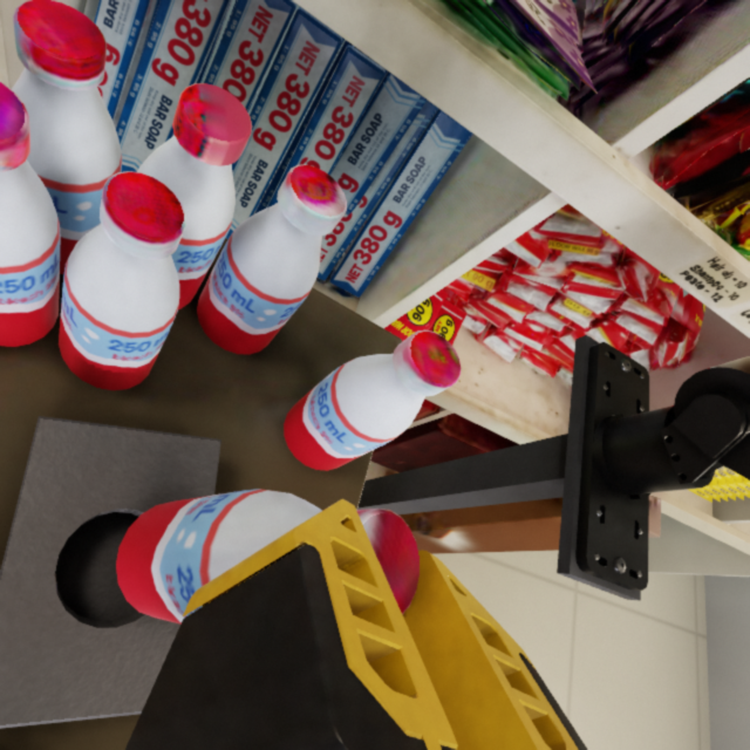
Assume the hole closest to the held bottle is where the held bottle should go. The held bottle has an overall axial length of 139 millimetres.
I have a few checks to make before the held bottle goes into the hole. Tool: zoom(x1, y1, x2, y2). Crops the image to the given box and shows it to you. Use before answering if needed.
zoom(10, 290, 470, 750)
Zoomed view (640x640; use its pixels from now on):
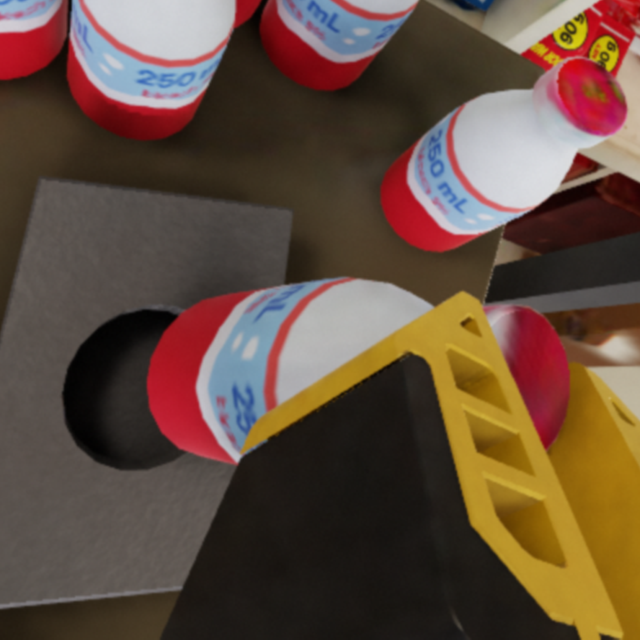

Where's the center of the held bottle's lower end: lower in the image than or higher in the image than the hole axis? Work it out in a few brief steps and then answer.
Leading end at (219, 372), hole at (149, 384)
Gap along the axis ≈ 5.5 mm
Pushed straight in, it lands at (216, 372)
Its miss has a component of 11.7 px up in the image
Scale that way ≈ 3.41 px/mm
Offset = 11.7 / 3.41 = 3.4 mm
So: higher

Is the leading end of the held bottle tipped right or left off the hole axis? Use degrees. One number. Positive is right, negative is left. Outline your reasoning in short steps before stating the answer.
Leading end at (219, 372)
50 mm back along its center line: (293, 375)
If it were straight, that would be at (251, 375)
The difference has a component of 43.0 px right
At about 3.9 px/mm, that's 43.0 / 3.9 = 11.0 mm
Its back end leans asin(11.0 / 50) = 13° that way, so its leading end points left
So: -13

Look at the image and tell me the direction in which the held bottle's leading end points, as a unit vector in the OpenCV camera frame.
[-0.67, 0.23, 0.70]

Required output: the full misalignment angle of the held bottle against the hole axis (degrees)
13 degrees
